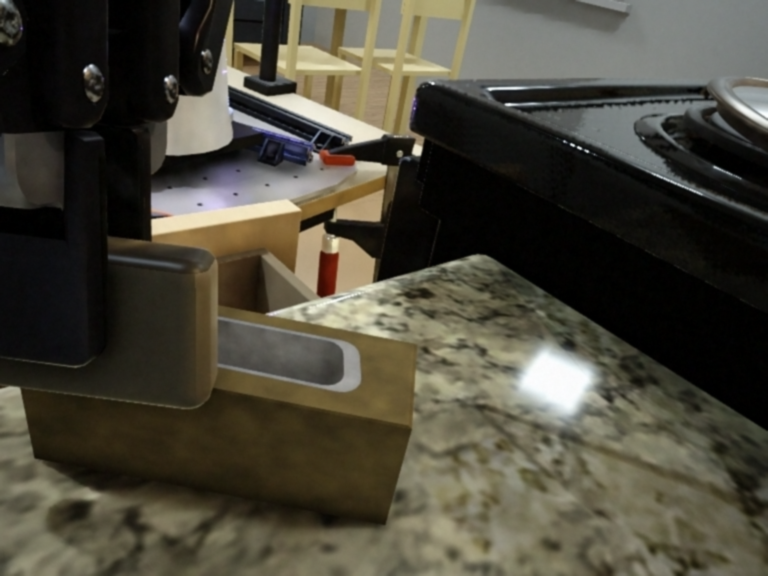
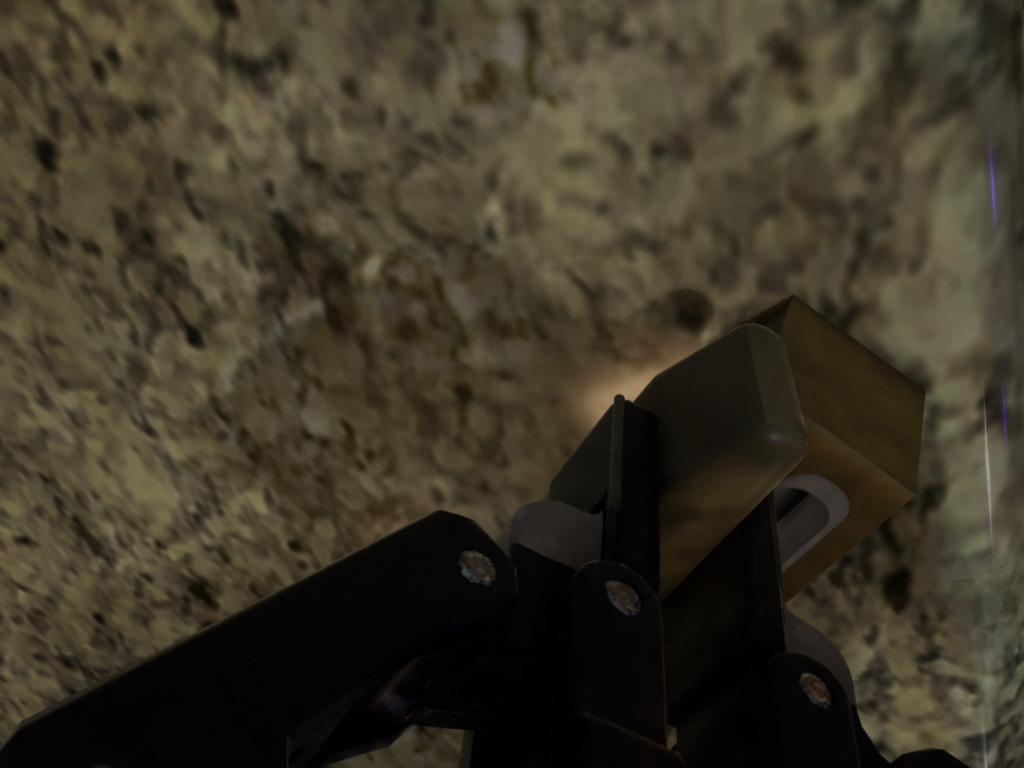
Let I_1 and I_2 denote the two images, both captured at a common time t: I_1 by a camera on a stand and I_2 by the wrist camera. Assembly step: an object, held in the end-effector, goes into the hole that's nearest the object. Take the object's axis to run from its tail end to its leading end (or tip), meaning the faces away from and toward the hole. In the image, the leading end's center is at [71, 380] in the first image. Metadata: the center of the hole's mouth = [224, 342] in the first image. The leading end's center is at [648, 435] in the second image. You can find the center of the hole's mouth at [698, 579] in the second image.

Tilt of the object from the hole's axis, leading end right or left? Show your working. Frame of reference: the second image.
Leading end at [648, 435]
10 mm back along its center line: [649, 475]
If it were straight, that would be at [632, 471]
The difference has a component of 17.2 px right
At about 6.62 px/mm, that's 17.2 / 6.62 = 2.6 mm
Its tail end leans asin(2.6 / 10) = 15° that way, so its leading end points left
Answer: Left
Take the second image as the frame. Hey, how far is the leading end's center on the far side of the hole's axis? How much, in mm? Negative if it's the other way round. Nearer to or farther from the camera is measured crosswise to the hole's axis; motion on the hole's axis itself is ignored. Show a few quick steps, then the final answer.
The second image: leading end at [648, 435], hole at [698, 579]
The first image: leading end at [71, 380], hole at [224, 342]
Let g be the gap along the axis, d the offset away from the second image's camera, and s the offset to the right in the second image
s ≈ -15.9 mm
In the second image it looks -19.0 mm out along the axis: 0.67 g + 0.74 d + 0.04 s = -19.0
In the first image it looks -27.3 mm across the axis (right is positive): 1.0 d - 0.04 s = -27.3
Solving: g = 3.4 mm, d = -27.9 mm
Answer: -27.9
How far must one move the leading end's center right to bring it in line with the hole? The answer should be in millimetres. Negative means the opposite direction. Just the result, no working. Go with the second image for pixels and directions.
15.9
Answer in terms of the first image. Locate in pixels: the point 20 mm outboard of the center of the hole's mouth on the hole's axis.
[227, 266]
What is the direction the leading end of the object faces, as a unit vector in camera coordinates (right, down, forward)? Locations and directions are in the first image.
[-0.10, 0.95, 0.29]
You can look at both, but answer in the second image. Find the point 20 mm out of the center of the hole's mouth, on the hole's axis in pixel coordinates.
[672, 659]
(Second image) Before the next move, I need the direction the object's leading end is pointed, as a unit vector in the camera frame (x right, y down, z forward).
[0.08, -0.57, 0.82]
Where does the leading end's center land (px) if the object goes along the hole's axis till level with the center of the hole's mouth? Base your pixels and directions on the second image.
[653, 423]
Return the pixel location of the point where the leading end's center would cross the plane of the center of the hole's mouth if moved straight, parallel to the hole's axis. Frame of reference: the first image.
[73, 395]
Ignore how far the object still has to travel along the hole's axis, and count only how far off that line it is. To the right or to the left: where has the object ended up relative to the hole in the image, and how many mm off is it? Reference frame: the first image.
To the left, 29.3 mm
